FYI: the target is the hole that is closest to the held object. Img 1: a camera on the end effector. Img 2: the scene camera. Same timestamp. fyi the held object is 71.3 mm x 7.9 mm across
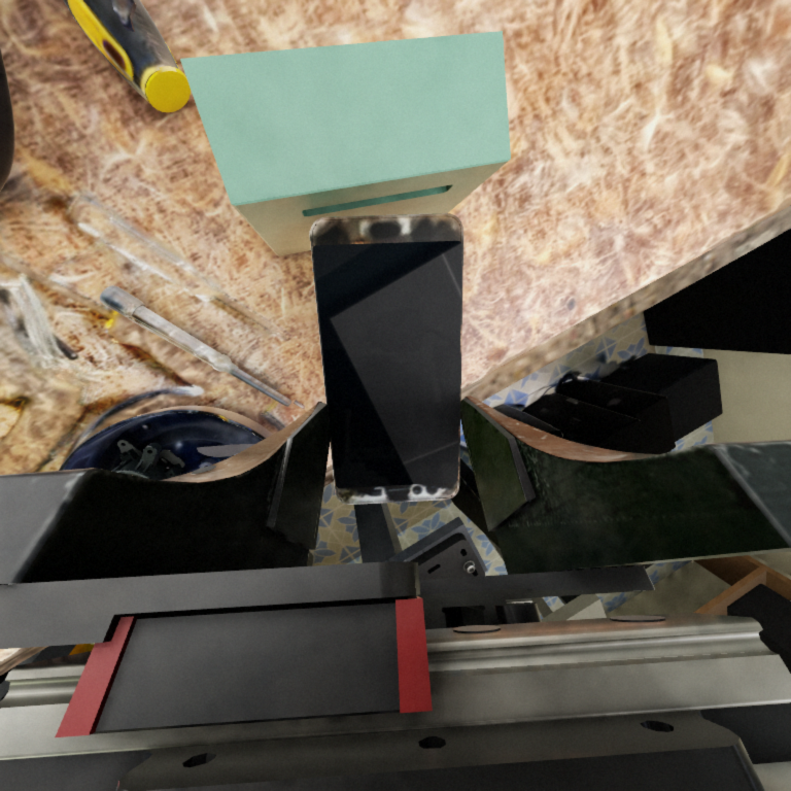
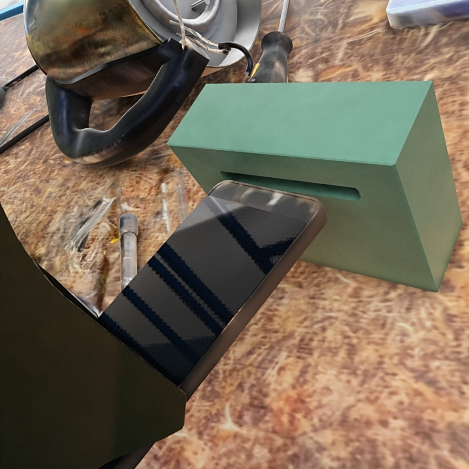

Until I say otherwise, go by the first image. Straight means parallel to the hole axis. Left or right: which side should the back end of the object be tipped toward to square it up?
Right
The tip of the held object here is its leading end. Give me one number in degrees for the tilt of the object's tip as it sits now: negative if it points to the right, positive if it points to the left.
-9.9°
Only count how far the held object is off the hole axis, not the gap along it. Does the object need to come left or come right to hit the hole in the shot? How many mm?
Left, 1.8 mm
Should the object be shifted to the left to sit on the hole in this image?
Yes
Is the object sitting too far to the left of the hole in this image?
No
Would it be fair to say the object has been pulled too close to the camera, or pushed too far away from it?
pulled
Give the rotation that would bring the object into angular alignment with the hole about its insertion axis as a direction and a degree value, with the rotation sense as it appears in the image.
clockwise 10.7 deg
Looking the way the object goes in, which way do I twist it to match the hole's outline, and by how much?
Clockwise, 10.7°
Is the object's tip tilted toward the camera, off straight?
No.
